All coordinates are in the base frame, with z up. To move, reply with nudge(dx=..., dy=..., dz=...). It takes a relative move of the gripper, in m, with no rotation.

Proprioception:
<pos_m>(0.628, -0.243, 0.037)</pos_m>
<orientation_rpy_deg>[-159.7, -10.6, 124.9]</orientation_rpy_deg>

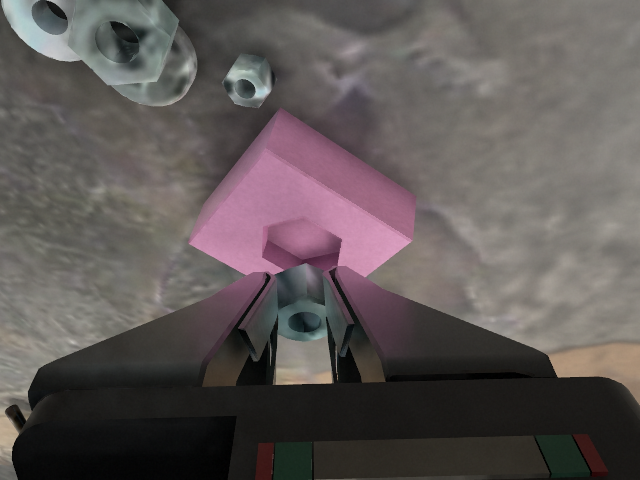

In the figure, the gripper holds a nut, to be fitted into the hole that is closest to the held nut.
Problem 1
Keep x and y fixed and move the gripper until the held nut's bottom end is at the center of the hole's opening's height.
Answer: nudge(dx=0.000, dy=0.000, dz=-0.012)
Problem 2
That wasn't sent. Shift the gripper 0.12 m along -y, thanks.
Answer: nudge(dx=0.000, dy=-0.120, dz=0.000)
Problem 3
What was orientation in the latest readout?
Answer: [-159.7, -10.6, 124.9]
